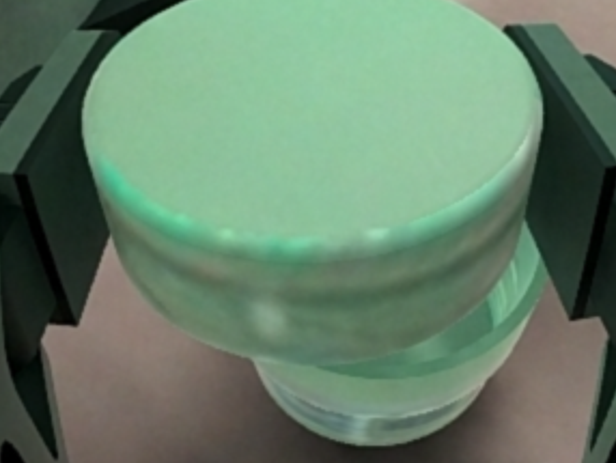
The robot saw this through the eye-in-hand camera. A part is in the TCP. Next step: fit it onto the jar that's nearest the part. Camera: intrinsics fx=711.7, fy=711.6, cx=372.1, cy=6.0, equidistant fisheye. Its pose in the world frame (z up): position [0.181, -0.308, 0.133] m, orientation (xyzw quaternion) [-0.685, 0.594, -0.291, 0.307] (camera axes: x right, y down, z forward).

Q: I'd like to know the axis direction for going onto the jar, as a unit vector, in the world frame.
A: [0.00, 0.00, -1.00]
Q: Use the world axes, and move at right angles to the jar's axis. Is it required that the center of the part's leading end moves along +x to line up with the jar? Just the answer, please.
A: yes
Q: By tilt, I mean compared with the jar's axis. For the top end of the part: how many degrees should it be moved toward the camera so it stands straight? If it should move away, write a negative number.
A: +11°
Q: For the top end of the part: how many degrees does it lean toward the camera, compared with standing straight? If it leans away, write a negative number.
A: -11°
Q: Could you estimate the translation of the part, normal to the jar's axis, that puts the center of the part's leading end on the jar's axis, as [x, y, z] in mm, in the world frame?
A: [3.1, -9.1, 0.0]
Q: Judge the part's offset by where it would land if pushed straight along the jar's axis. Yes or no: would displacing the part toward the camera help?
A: No
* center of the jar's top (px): (382, 215)
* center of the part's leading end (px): (315, 194)
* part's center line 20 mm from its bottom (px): (310, 72)
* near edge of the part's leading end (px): (303, 367)
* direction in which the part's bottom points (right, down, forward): [-0.02, 0.88, 0.48]
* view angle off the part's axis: 46 deg
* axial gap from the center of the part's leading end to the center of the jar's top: 7.6 mm
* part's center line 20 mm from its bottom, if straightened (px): (311, 95)
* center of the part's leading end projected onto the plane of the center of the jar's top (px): (317, 224)
